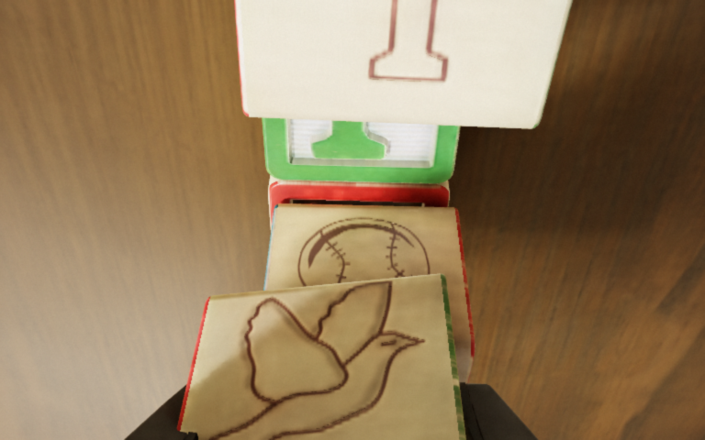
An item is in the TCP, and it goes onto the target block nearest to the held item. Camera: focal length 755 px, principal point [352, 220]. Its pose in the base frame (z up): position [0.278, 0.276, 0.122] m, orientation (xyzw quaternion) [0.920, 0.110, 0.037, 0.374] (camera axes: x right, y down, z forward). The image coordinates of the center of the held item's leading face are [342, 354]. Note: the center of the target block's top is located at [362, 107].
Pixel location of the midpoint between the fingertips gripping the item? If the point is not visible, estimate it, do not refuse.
[338, 416]

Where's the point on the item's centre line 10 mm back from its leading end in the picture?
[340, 415]

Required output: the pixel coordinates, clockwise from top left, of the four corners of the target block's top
[251, 11], [479, 18], [453, 186], [265, 181]

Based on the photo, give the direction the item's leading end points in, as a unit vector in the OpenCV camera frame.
[0.01, -0.63, 0.77]

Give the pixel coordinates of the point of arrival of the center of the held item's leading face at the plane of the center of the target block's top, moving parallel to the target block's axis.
[346, 203]

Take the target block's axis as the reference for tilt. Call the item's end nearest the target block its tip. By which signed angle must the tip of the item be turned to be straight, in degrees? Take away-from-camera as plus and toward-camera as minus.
-5°

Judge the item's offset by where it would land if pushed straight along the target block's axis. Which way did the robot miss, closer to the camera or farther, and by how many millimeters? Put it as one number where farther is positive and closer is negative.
+19.6 mm

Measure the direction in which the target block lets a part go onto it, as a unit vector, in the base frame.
[0.00, 0.00, -1.00]

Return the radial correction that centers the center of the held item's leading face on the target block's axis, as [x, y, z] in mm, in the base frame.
[-2.1, 19.6, 0.0]

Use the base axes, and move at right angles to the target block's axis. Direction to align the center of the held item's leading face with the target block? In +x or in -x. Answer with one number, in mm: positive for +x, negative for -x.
-2.1

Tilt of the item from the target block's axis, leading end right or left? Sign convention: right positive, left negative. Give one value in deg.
0

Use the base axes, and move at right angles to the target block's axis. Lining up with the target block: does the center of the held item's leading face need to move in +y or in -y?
+y

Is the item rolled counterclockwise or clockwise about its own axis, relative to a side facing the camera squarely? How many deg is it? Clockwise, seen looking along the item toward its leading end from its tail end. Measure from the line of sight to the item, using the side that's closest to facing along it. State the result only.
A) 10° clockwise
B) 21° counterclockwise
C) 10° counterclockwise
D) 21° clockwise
C

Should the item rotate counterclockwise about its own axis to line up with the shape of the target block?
No
